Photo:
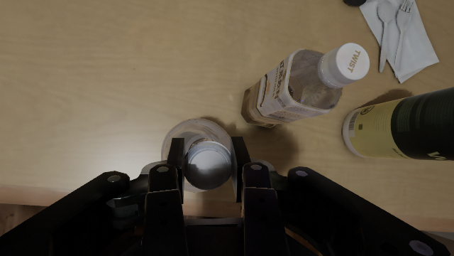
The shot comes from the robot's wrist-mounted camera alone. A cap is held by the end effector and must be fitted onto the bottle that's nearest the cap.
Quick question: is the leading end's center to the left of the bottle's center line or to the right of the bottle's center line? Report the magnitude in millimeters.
2 mm left
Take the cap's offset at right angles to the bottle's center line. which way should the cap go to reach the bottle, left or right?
right
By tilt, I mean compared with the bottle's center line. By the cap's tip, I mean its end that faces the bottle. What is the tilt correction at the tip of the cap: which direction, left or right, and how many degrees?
Left, 6°
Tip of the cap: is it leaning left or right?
Right.
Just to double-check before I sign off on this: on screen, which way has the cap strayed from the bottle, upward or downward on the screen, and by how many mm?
Downward, 5 mm
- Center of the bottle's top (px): (205, 155)
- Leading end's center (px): (208, 164)
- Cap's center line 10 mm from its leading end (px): (208, 167)
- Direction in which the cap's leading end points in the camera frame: [-0.10, 0.00, 0.99]
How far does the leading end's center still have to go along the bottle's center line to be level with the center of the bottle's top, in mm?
Unclear from nearly end-on: roughly 27 to 47 mm. A look from the side would help.
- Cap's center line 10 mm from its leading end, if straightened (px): (210, 165)
